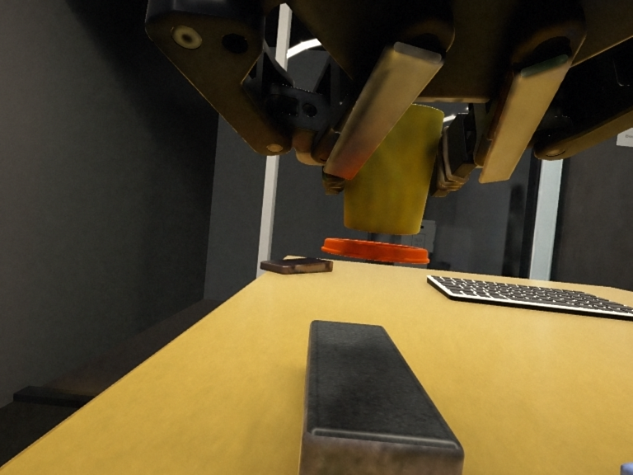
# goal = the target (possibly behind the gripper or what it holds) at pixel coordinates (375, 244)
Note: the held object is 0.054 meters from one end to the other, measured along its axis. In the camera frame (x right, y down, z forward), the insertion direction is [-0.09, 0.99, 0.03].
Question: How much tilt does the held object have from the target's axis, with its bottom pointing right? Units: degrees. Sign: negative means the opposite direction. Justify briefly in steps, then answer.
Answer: Bottom at x=380, y=229
30 mm back along its center line: x=387, y=166
If it were straight, that would be at x=387, y=167
The difference has a component of 0.3 px right
At about 2.12 px/mm, that's 0.3 / 2.12 = 0.1 mm
Its top leans asin(0.1 / 30) = 0° that way
Final answer: 0

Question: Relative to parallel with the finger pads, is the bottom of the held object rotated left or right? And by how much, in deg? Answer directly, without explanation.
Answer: Left, 3°

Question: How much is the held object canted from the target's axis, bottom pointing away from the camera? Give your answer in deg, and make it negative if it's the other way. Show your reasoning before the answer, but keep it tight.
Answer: If it were straight, the held object would be seen about 91° from end-on
It's seen about 84° from end-on
Its top leans 91 - 84 = 7° towards the camera, so its bottom points away from the camera
Final answer: +7
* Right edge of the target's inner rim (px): x=417, y=248
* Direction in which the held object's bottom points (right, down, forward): [-0.08, 0.99, 0.15]
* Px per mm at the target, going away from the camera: 0.1
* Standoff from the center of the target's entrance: 7.5 mm
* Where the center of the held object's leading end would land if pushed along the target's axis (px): x=379, y=244
